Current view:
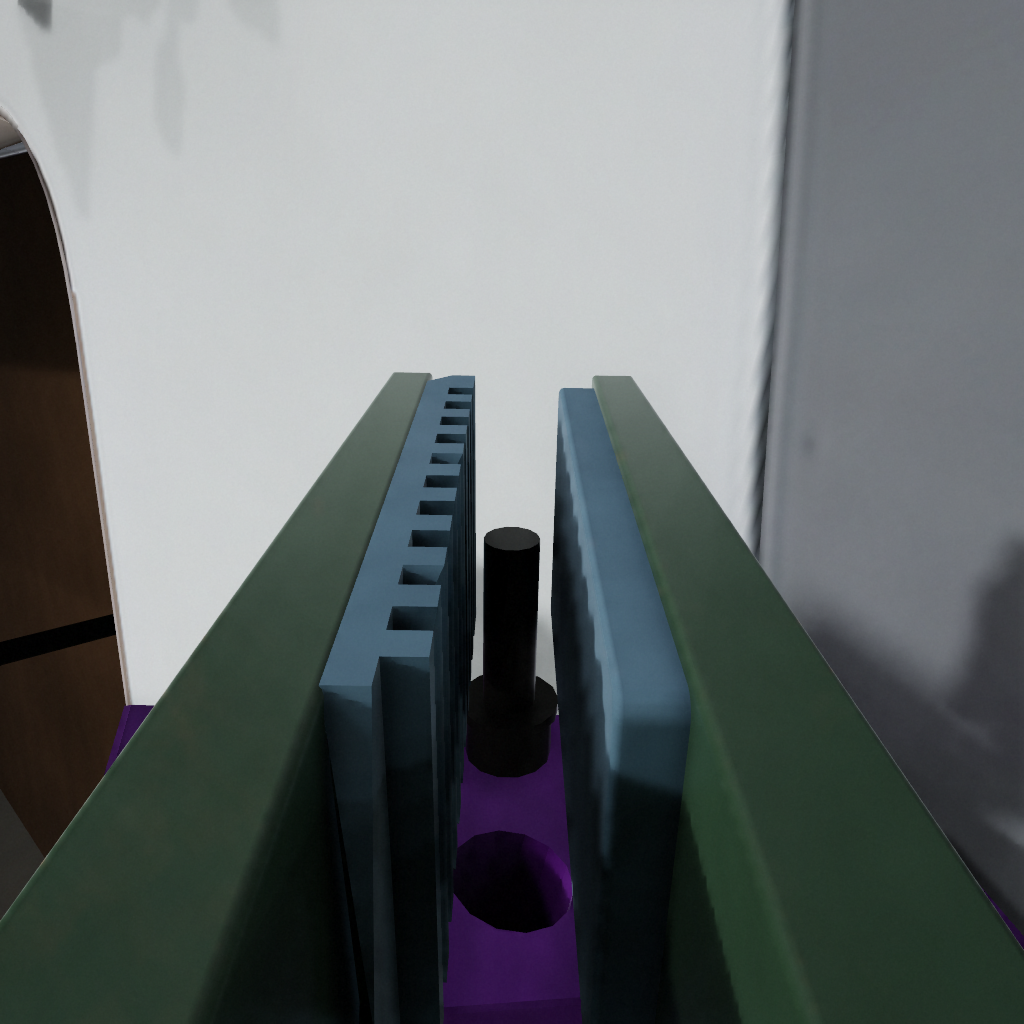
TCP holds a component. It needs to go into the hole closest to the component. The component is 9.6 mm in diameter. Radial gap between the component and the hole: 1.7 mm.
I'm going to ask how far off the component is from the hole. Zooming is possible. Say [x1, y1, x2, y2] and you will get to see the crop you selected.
[200, 340, 770, 910]
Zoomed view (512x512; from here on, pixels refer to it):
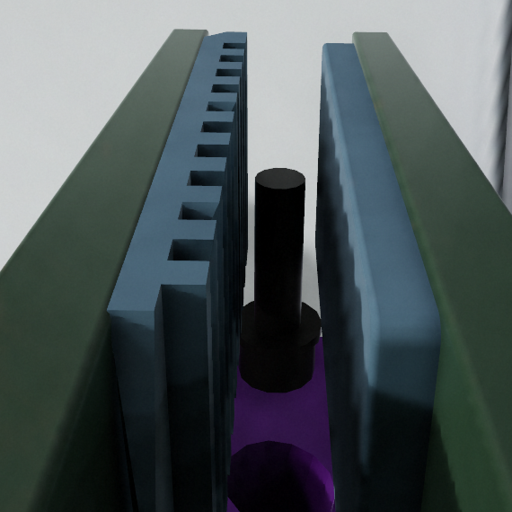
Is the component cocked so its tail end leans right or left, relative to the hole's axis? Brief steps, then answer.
Leading end at (276, 367)
20 mm back along its center line: (279, 205)
If it were straight, that would be at (315, 208)
The difference has a component of 35.0 px left
At about 10.01 px/mm, that's 35.0 / 10.01 = 3.5 mm
Its tail end leans asin(3.5 / 20) = 10° that way, so its leading end points right
=> Left
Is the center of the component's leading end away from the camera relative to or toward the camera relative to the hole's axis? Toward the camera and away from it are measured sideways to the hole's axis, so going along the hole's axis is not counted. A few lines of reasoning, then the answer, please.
Leading end at (276, 367), hole at (280, 483)
Gap along the axis ≈ 13.8 mm
Pushed straight in, it lands at (253, 460)
Its miss has a component of 14.5 px away from the camera
Scale that way ≈ 6.59 px/mm
Offset = 14.5 / 6.59 = 2.2 mm
=> Away
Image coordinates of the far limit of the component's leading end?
(282, 344)
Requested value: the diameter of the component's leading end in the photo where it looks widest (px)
75 px
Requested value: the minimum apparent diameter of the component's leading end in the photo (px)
48 px
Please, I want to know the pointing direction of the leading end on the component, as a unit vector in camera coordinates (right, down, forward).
[-0.02, 0.92, 0.40]
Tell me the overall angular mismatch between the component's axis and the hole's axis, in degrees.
10 degrees
